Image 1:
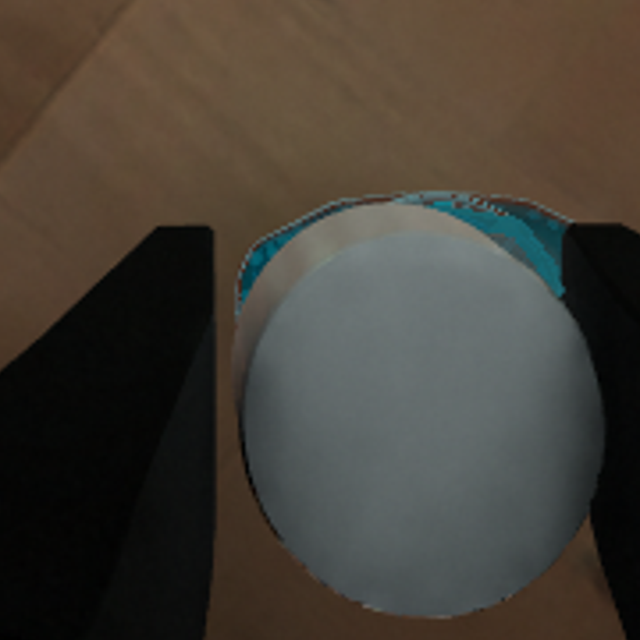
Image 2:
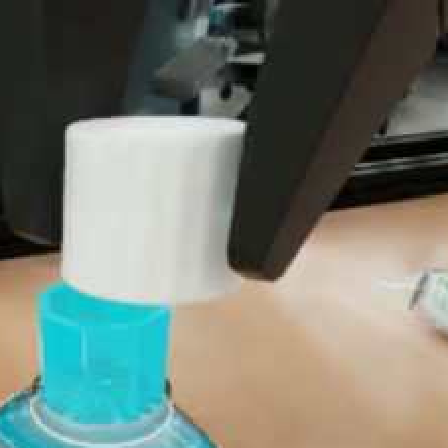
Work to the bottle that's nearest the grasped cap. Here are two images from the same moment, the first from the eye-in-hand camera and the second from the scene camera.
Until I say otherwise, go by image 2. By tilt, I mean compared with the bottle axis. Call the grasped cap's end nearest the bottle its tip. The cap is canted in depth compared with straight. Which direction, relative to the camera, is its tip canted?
Toward the camera

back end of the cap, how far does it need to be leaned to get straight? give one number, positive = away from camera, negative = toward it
-5°

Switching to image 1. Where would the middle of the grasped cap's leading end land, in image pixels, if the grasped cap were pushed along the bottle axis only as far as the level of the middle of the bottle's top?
(389, 364)

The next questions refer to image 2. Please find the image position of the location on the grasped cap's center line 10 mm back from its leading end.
(155, 196)

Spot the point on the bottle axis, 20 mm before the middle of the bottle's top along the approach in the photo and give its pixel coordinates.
(105, 144)

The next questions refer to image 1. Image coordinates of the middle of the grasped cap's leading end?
(392, 368)

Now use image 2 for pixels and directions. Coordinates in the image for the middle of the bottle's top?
(102, 300)

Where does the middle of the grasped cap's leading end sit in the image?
(150, 275)

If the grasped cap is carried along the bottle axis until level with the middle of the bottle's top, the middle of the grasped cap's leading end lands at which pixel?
(149, 301)

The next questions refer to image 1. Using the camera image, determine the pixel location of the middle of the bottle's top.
(462, 325)

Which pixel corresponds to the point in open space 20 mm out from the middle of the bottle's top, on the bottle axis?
(497, 344)

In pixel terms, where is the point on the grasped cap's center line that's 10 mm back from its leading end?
(408, 395)

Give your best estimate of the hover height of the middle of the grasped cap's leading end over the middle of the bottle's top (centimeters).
0.4 cm

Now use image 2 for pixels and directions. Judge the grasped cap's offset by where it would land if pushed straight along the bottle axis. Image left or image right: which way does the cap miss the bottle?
Image right
